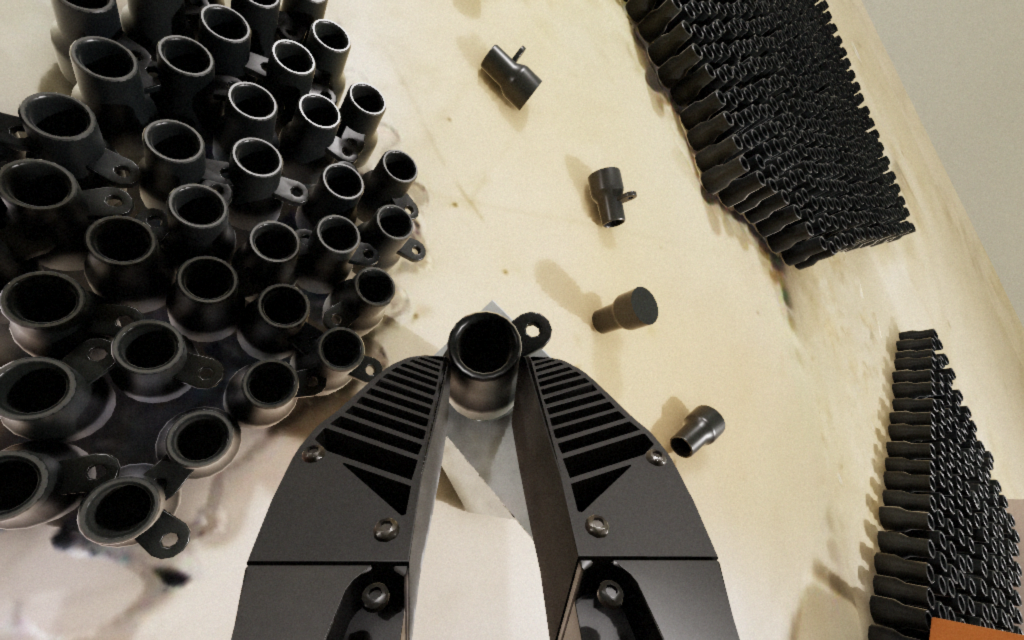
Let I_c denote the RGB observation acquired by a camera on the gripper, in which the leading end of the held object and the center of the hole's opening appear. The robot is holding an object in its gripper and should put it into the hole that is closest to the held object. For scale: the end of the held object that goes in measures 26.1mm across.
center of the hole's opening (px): (486, 380)
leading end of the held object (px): (483, 380)
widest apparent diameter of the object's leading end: 79 px
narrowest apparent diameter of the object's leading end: 77 px
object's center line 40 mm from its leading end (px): (484, 346)
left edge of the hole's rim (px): (447, 381)
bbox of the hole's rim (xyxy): [448, 341, 525, 421]
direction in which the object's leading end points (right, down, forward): [-0.07, 0.34, 0.94]
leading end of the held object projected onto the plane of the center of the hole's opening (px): (485, 382)
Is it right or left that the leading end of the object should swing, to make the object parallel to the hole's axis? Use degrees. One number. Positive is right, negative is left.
14
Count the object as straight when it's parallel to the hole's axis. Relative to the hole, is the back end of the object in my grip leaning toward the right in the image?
Yes
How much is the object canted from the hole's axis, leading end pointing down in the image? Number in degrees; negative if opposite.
3
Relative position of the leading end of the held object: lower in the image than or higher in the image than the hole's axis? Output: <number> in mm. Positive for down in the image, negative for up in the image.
1
